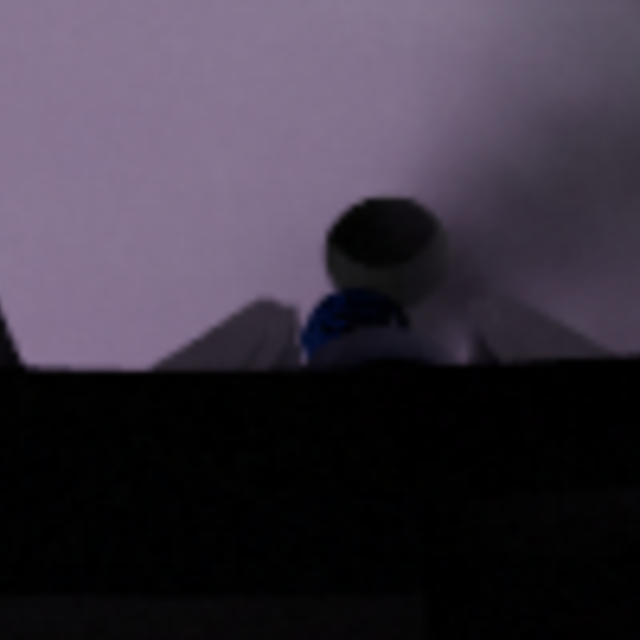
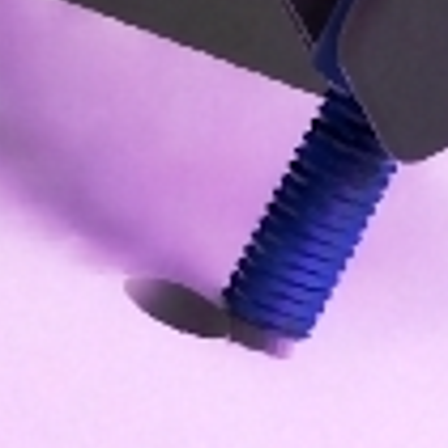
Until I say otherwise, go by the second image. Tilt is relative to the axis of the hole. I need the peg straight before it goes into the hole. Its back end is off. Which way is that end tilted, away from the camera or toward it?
Away from the camera.

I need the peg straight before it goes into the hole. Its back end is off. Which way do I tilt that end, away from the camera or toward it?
Toward the camera.

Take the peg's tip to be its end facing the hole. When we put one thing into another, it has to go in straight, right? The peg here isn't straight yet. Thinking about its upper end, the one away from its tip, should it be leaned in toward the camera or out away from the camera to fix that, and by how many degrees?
In toward the camera, 2 degrees.

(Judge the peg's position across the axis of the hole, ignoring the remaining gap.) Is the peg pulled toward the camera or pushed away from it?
pushed

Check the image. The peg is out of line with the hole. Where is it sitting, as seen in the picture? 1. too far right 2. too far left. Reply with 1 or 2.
1

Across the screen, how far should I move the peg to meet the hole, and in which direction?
6.3 mm to the left

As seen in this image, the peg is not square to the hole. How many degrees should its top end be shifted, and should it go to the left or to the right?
2 degrees, to the right

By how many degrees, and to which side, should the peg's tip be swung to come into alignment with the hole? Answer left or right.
2 degrees, left
